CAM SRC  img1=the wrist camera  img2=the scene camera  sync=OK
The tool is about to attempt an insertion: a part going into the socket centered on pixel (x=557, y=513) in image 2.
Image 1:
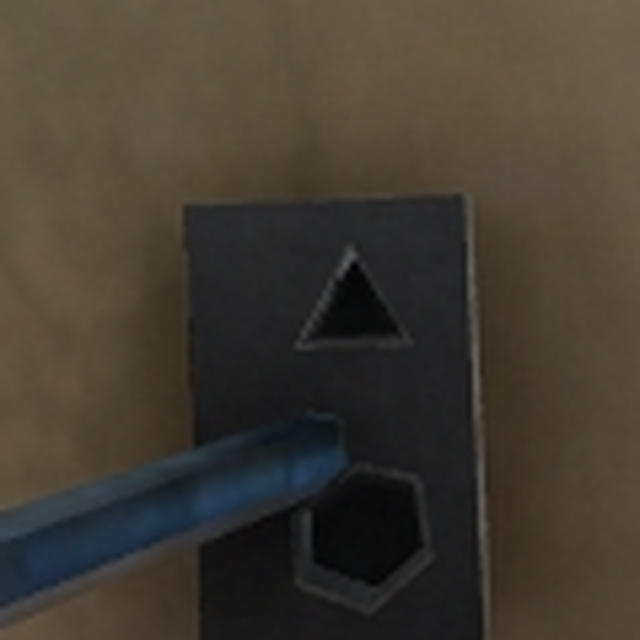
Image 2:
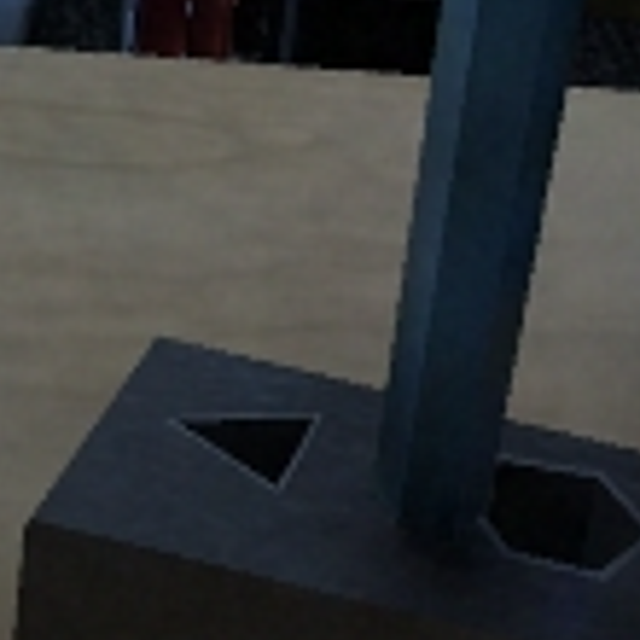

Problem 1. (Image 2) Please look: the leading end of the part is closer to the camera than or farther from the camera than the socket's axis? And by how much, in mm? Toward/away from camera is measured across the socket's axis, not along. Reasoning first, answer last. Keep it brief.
Leading end at x=428, y=502, socket at x=557, y=513
Gap along the axis ≈ 1.0 mm
Pushed straight in, it lands at x=426, y=516
Its miss has a component of 26.4 px closer to the camera
Scale that way ≈ 8.88 px/mm
Offset = 26.4 / 8.88 = 3.0 mm
Answer: 3.0 mm closer
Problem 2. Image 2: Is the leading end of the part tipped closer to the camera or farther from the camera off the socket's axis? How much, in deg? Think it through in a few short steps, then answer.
If it were straight, the part would be seen about 58° from end-on
It's seen about 45° from end-on
Its tail end leans 58 - 45 = 13° closer to the camera, so its leading end points farther from the camera
Answer: 13° farther
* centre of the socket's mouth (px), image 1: x=362, y=538
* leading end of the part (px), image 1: x=313, y=452
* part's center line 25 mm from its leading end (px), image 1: x=219, y=488
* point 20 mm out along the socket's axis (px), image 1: x=349, y=564
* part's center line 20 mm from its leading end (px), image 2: x=471, y=248
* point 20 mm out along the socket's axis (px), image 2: x=613, y=221
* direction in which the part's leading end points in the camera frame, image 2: [-0.13, 0.78, 0.61]
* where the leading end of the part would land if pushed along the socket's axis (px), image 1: x=314, y=451
